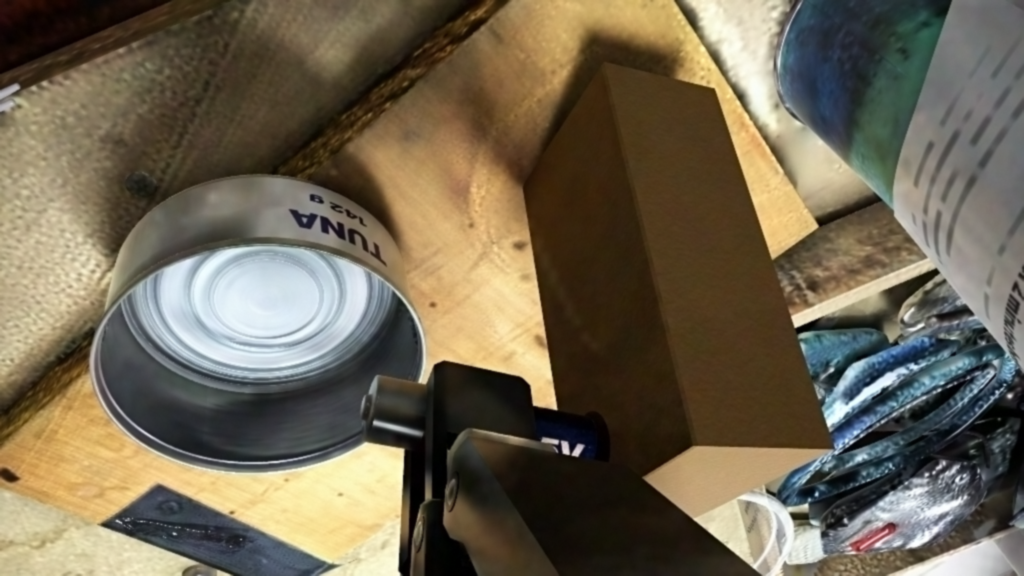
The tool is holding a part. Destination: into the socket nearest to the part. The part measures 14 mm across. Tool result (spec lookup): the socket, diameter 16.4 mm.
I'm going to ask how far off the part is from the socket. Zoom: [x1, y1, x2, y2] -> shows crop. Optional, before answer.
[350, 196, 730, 576]
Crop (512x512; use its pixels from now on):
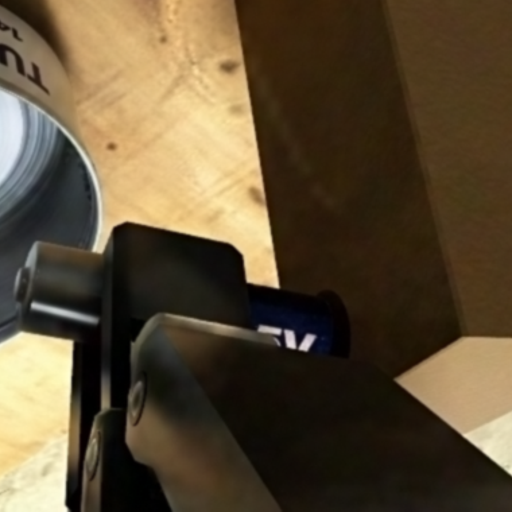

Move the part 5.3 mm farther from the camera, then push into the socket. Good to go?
Not yet. Swing the part's back end 8° down in the image and 6° closer to the camera, pivoting on its leading end. Then make that move, and guide it straight in.

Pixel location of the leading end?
(316, 339)

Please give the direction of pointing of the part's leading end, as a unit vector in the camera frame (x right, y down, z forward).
[0.94, 0.22, 0.27]

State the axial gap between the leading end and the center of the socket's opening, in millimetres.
4.9 mm

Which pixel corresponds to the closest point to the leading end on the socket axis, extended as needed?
(301, 337)

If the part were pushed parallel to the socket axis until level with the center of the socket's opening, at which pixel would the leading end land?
(341, 339)
